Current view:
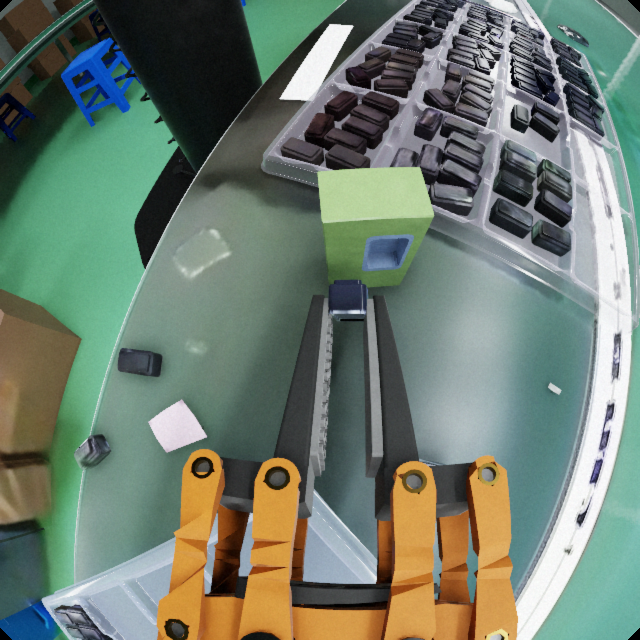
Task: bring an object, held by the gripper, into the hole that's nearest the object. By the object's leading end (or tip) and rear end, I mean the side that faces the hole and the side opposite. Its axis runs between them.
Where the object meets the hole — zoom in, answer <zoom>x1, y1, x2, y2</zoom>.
<zoom>280, 190, 460, 370</zoom>
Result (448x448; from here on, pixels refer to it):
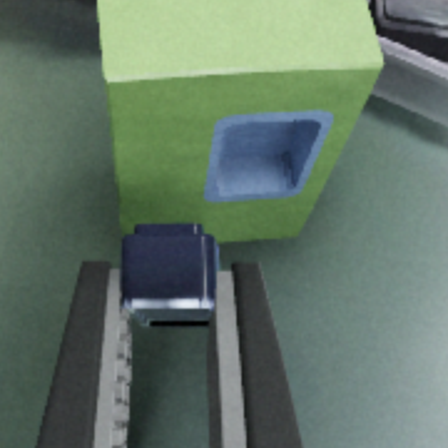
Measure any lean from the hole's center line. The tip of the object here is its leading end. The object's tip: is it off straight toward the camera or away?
Toward, by 6°.
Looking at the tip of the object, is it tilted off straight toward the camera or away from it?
Toward
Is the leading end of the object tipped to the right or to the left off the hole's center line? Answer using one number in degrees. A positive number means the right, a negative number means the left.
7
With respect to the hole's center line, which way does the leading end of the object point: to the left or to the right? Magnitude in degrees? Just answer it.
7 deg right
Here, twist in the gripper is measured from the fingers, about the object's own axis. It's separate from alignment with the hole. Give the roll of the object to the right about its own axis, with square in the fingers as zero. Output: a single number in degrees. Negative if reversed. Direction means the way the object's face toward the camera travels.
-6
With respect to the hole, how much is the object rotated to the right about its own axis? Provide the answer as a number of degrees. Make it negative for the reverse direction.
-7
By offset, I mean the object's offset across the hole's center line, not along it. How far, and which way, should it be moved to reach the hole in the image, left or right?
16.7 mm right
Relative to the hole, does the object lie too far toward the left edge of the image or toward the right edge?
It lies too far toward the left edge.
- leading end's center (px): x=174, y=239
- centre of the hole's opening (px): x=263, y=161
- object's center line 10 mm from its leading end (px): x=174, y=299
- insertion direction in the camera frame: [-0.07, -0.97, 0.24]
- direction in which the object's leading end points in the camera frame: [0.02, -0.99, 0.11]
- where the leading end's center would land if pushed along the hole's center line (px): x=166, y=168
